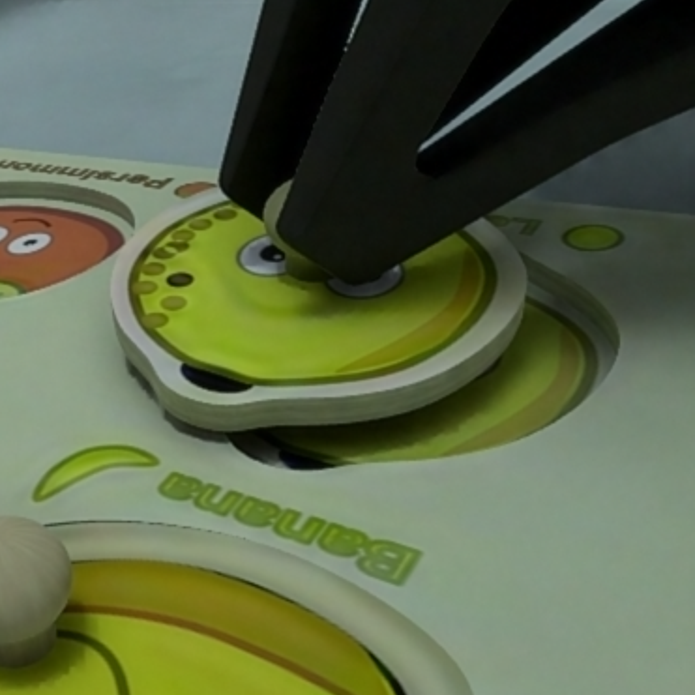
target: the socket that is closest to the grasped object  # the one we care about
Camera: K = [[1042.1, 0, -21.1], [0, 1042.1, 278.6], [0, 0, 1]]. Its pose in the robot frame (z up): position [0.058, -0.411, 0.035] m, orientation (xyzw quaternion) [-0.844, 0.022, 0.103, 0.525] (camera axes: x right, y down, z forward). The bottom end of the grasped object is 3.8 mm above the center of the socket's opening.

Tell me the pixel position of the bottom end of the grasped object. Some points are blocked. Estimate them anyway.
(307, 292)

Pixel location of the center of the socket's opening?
(380, 332)

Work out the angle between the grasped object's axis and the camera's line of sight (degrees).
56

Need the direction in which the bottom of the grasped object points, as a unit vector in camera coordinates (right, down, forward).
[0.15, 0.84, 0.52]

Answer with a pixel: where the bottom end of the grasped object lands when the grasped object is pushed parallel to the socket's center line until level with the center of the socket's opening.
(308, 318)

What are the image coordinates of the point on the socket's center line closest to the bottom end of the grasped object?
(379, 305)

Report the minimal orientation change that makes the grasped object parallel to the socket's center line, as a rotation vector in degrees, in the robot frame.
[-6, -3, 0]

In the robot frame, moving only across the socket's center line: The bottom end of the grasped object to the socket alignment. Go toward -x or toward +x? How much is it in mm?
7.5 mm +x

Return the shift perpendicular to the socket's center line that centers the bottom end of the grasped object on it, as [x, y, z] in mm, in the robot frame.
[7.5, -5.8, 0.0]

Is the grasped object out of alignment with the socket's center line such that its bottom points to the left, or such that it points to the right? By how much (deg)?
4° left

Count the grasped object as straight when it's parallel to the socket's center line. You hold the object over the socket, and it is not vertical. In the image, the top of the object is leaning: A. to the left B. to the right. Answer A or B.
B

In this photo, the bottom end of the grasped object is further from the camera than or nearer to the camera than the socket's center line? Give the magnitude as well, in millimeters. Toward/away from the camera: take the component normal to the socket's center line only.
4.2 mm further

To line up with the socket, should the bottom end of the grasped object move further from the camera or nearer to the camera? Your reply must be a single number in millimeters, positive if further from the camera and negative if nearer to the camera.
-4.2

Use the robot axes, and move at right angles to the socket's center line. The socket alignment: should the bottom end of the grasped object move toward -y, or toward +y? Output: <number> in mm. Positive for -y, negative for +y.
5.8

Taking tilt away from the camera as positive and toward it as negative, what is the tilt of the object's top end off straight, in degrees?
-5°

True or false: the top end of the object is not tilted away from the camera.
True

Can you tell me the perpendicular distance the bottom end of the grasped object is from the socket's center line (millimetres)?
9.5
